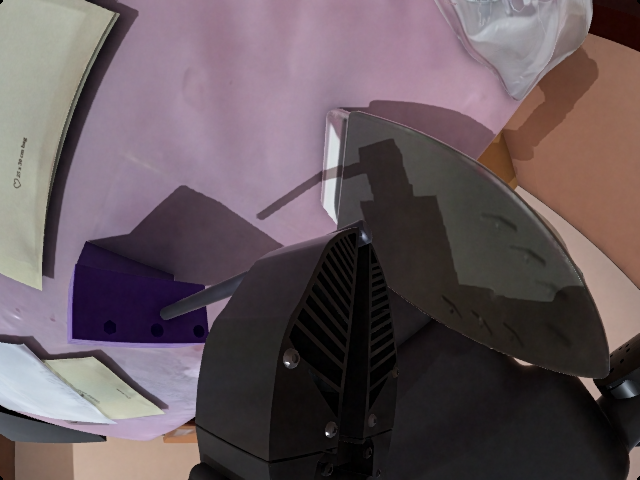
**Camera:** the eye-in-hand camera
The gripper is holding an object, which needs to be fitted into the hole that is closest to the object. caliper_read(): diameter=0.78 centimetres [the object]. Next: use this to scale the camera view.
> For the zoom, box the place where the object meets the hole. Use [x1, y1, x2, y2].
[110, 250, 210, 350]
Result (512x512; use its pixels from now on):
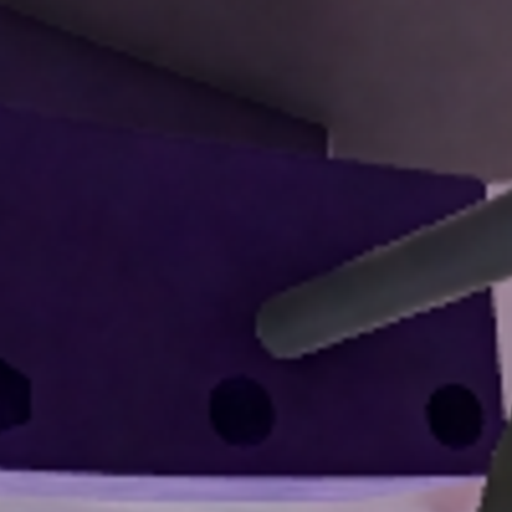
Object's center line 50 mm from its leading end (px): (480, 246)
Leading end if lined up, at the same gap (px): (266, 404)
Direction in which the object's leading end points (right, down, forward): [-0.81, 0.36, 0.47]
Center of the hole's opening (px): (241, 411)
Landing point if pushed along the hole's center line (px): (255, 338)
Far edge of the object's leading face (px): (306, 318)
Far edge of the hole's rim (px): (271, 400)
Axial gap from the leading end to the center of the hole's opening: 9 mm
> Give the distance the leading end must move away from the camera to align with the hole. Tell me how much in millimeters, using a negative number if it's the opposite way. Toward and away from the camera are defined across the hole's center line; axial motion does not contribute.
-6
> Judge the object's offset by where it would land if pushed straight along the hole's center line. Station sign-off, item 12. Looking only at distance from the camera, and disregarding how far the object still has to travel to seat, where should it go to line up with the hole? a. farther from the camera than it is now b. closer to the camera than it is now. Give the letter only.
b
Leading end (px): (281, 327)
